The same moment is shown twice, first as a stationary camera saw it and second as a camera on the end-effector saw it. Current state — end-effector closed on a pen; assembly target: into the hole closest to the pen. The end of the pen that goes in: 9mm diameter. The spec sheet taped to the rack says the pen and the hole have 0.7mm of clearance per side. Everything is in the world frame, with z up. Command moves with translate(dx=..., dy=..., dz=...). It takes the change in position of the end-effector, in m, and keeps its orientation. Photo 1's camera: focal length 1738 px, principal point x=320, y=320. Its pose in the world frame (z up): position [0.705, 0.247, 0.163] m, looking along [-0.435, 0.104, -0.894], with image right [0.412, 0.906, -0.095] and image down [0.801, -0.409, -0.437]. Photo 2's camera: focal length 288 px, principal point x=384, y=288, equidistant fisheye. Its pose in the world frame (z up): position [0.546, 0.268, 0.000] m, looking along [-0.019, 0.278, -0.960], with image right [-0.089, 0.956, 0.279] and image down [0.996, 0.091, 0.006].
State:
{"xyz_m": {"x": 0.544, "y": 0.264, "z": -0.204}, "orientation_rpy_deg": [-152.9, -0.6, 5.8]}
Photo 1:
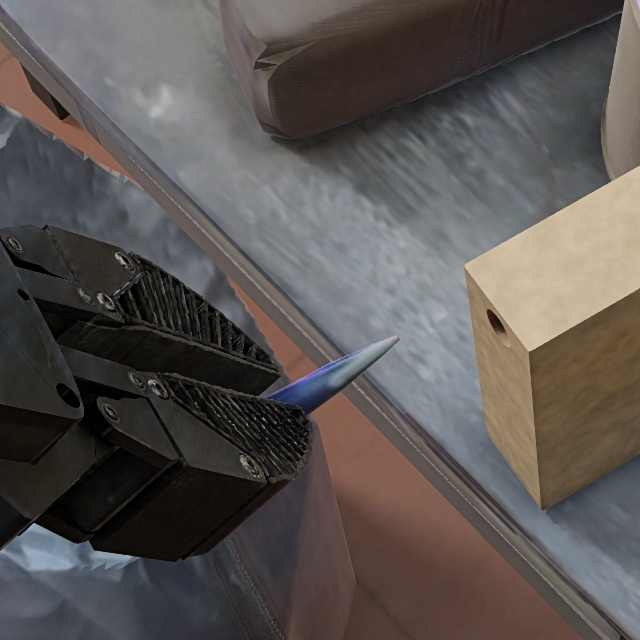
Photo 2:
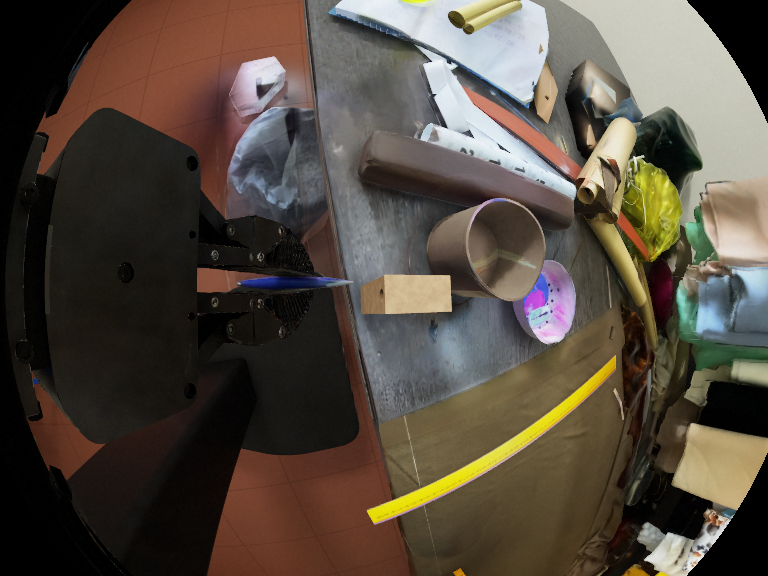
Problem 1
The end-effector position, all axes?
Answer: {"x": 0.544, "y": 0.264, "z": -0.204}

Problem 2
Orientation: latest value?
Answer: [-152.9, -0.6, 5.8]
